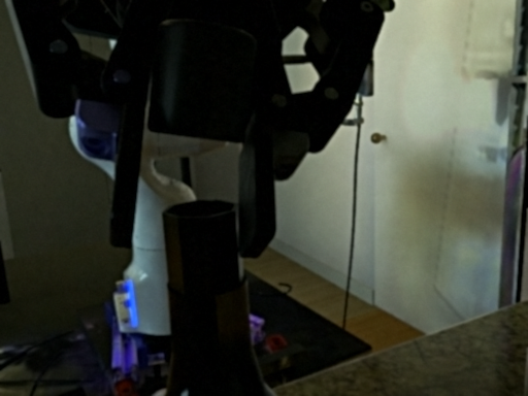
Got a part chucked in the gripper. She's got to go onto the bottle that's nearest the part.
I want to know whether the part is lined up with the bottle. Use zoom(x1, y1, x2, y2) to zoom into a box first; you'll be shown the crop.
zoom(80, 20, 350, 290)
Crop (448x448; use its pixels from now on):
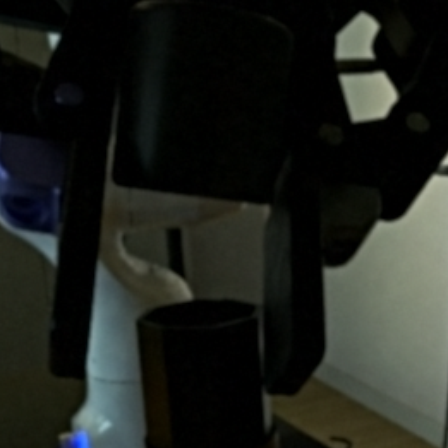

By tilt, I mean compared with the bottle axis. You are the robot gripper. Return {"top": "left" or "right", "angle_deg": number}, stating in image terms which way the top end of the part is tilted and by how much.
{"top": "right", "angle_deg": 11}

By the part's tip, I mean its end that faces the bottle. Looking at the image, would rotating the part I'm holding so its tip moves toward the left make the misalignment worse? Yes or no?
Yes

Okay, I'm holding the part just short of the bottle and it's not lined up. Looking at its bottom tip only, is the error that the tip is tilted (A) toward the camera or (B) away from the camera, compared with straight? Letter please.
A

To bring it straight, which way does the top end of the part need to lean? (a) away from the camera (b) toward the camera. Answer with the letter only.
b
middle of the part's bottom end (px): [192, 195]
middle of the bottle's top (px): [201, 312]
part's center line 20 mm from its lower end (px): [204, 90]
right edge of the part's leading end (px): [272, 206]
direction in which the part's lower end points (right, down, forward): [-0.13, 0.99, 0.11]
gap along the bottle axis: 23 mm
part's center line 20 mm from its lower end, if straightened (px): [184, 88]
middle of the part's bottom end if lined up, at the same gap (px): [192, 195]
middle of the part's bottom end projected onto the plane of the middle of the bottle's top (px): [201, 312]
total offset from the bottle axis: 0 mm
